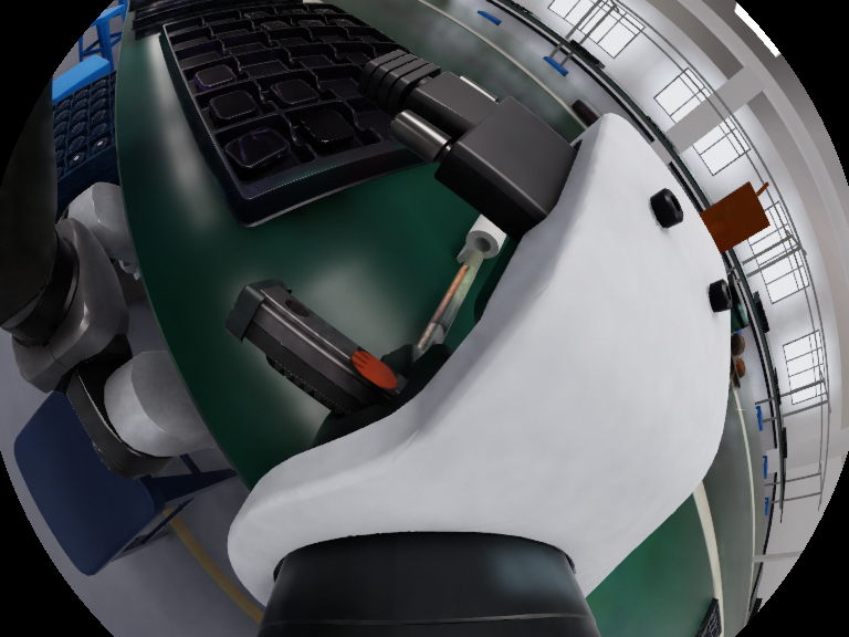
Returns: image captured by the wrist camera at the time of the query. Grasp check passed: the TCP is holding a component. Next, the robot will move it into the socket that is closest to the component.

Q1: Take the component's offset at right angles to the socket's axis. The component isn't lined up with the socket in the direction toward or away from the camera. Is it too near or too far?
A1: Too near
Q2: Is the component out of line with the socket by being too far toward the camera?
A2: Yes
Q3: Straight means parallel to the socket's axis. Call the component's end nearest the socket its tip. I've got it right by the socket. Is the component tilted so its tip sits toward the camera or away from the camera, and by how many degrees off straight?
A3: Tip away from the camera, 3°
